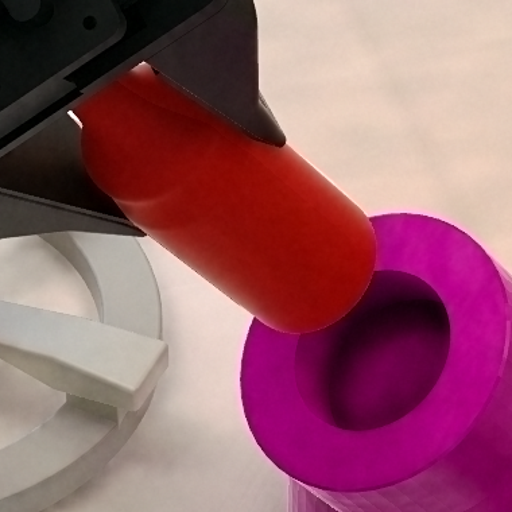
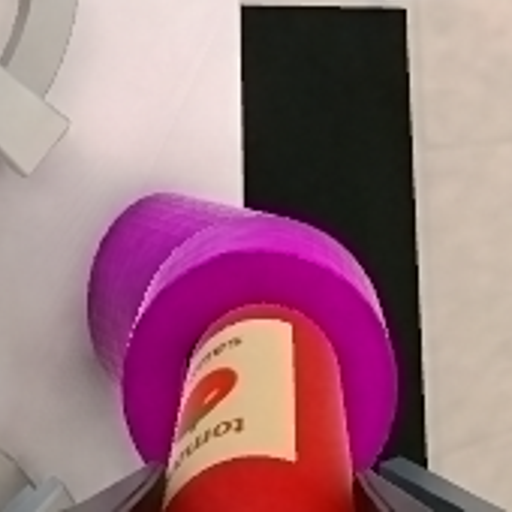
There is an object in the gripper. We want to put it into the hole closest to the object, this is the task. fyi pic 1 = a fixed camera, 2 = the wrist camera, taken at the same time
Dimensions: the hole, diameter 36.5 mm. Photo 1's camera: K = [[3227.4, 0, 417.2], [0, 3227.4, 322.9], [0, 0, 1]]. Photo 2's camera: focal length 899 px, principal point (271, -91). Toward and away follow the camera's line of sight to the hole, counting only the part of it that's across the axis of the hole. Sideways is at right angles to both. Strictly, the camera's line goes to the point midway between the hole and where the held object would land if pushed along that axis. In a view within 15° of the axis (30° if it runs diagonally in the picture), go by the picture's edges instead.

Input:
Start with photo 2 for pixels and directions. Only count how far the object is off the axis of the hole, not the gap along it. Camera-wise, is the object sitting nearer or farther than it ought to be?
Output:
nearer
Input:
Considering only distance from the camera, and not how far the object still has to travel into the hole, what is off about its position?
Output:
It is too close to the camera
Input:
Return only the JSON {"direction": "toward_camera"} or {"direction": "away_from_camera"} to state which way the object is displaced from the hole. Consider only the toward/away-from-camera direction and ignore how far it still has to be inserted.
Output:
{"direction": "toward_camera"}
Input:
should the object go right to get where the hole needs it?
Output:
no
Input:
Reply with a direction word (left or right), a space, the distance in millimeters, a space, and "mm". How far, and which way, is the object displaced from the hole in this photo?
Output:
right 1.0 mm
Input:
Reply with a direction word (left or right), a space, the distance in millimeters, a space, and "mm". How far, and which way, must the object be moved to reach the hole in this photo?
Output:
left 1.0 mm
